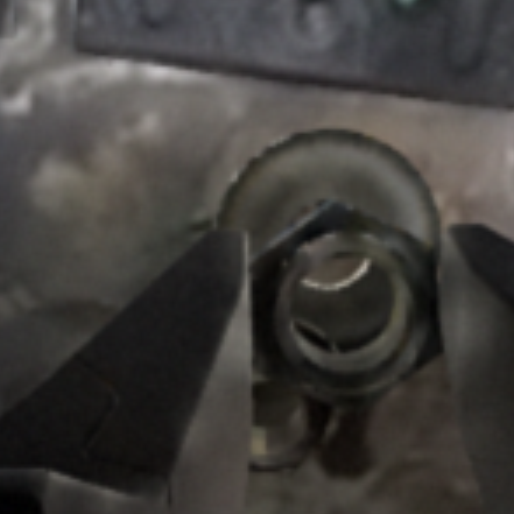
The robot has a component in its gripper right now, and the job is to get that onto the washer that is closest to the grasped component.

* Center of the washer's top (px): (330, 245)
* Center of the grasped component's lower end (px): (340, 300)
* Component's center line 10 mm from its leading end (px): (348, 316)
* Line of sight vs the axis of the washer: 14°
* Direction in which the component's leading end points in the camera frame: [-0.08, -0.06, 1.00]
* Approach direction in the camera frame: [-0.17, -0.14, 0.98]
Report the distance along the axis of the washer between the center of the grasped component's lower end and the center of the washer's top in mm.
Hard to tell from nearly end-on: about 9 to 23 mm. A look from the side would settle it.
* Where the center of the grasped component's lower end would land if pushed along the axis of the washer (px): (319, 271)
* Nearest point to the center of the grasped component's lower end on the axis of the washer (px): (353, 272)
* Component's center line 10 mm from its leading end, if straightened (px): (357, 323)
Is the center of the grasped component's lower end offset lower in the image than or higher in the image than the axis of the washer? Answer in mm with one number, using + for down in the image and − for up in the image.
3.2
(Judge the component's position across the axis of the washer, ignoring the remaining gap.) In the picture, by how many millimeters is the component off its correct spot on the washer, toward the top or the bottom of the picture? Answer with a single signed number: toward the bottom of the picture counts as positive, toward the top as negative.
+3.2 mm
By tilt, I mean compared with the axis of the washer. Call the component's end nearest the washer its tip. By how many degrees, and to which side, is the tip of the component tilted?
5° to the right
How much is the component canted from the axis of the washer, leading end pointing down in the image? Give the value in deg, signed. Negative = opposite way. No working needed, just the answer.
5
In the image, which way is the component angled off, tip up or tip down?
Tip down
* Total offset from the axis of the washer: 3.5 mm
